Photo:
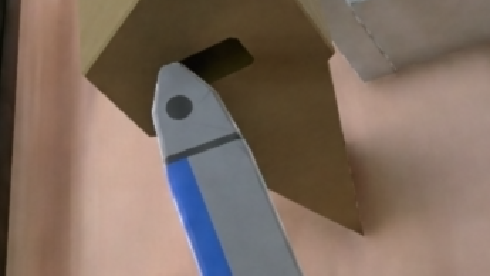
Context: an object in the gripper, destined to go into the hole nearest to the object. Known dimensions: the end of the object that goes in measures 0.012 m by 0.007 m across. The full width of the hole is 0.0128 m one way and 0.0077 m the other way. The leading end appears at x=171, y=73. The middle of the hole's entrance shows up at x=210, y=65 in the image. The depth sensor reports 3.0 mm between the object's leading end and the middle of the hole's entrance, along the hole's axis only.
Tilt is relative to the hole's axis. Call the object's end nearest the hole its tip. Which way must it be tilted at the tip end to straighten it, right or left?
right
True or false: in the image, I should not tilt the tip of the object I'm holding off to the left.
True
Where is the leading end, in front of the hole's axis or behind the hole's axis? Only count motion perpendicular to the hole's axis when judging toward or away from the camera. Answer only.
in front
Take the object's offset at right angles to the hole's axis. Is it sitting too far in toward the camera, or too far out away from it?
Too far in toward the camera
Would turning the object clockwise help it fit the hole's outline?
No.
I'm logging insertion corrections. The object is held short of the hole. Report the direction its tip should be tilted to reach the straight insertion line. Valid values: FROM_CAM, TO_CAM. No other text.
FROM_CAM
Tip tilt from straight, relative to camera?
8° toward the camera.
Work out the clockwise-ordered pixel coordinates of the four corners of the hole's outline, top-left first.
x=162, y=68, x=234, y=35, x=257, y=62, x=187, y=94
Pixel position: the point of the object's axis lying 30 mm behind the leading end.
x=241, y=250
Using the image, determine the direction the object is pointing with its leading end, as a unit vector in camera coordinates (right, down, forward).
[-0.31, -0.76, 0.57]
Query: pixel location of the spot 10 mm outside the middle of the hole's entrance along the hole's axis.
x=219, y=115
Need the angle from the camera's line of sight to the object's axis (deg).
58°
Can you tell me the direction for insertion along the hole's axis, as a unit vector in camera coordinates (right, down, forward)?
[-0.11, -0.72, 0.69]
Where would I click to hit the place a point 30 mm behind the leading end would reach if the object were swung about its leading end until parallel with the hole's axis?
x=196, y=247
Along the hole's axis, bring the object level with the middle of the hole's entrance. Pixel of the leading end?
x=169, y=59
